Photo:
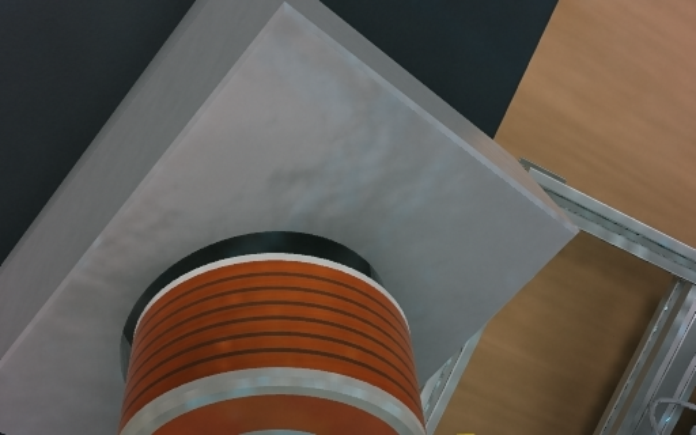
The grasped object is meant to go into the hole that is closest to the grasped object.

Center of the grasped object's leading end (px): [273, 348]
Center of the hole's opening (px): [261, 345]
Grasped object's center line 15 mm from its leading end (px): [273, 428]
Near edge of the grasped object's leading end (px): [245, 251]
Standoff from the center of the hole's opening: 8.9 mm
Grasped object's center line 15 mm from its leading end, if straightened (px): [292, 417]
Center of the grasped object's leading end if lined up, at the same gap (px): [271, 381]
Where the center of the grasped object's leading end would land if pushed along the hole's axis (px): [264, 313]

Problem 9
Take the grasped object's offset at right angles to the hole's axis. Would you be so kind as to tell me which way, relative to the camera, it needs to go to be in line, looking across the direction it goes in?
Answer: Away from the camera

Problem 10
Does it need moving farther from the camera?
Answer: Yes.

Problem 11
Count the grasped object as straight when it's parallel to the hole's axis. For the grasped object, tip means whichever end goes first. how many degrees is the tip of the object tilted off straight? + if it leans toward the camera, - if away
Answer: +6°

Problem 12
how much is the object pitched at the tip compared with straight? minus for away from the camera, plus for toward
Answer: +6°
